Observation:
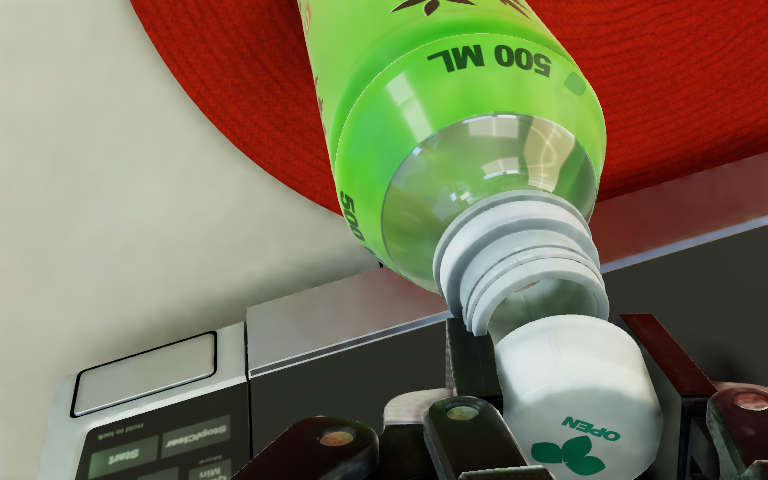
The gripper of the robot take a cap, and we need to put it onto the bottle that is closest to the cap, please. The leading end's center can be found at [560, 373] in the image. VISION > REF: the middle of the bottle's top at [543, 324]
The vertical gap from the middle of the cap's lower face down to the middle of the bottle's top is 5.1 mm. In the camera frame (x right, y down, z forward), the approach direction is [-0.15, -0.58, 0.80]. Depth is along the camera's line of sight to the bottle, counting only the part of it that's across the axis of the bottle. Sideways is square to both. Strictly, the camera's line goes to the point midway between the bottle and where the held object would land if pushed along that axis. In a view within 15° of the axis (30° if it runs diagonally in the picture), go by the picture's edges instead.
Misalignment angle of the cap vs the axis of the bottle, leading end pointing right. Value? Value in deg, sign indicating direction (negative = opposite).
7

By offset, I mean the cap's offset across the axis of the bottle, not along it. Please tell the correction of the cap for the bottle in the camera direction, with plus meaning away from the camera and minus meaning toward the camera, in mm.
-8.2 mm

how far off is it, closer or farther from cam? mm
farther, 8.2 mm

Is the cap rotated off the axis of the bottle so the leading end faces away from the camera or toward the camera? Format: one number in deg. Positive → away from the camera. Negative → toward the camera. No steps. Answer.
4

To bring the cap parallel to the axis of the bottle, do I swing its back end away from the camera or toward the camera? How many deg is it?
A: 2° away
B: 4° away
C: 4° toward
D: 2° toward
B

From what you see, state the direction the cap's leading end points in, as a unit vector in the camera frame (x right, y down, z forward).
[0.00, -0.58, 0.82]

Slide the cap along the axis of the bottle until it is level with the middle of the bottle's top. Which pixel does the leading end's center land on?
[552, 354]
